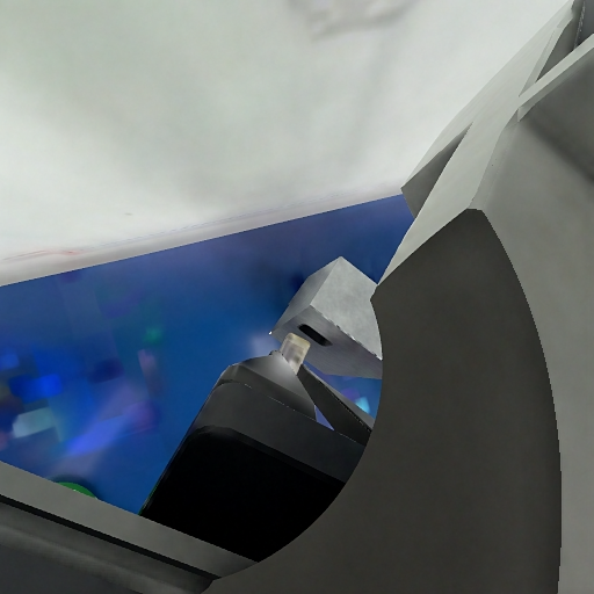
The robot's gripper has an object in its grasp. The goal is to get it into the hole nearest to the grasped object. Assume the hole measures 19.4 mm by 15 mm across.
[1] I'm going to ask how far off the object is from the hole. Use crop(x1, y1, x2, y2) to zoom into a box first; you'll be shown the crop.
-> crop(230, 270, 350, 390)
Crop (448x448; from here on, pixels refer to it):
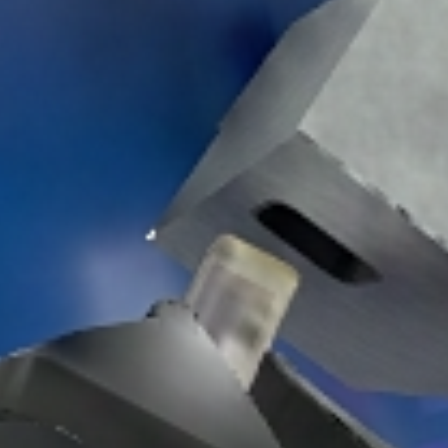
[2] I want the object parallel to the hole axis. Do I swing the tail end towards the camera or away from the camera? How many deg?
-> 1° towards
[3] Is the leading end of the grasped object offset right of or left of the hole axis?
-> left
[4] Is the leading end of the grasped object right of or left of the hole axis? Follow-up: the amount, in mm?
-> 6.7 mm left
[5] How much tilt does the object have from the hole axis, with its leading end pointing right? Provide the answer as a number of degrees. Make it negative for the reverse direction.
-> -7
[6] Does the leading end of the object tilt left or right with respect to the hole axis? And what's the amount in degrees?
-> 7° left
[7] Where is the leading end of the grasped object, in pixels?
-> [257, 253]
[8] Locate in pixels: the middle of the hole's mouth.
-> [313, 244]
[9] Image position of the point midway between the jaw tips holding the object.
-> [204, 364]
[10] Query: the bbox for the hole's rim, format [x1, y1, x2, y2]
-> [250, 199, 384, 284]
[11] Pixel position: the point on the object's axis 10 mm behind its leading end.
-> [229, 313]
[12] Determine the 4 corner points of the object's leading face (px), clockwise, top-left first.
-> [223, 225], [306, 269], [290, 279], [212, 238]
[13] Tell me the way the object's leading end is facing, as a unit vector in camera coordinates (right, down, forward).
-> [0.42, -0.81, 0.42]
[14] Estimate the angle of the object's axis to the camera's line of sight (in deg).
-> 75
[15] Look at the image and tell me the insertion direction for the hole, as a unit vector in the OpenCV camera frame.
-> [0.52, -0.75, 0.42]
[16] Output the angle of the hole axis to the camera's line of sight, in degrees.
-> 72
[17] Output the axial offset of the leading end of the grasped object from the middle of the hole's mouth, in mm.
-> 6.4
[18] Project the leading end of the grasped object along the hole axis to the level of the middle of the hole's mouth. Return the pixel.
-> [278, 219]
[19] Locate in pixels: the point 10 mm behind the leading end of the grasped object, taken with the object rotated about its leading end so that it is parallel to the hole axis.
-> [223, 309]
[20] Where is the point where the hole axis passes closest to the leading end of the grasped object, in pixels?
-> [293, 279]
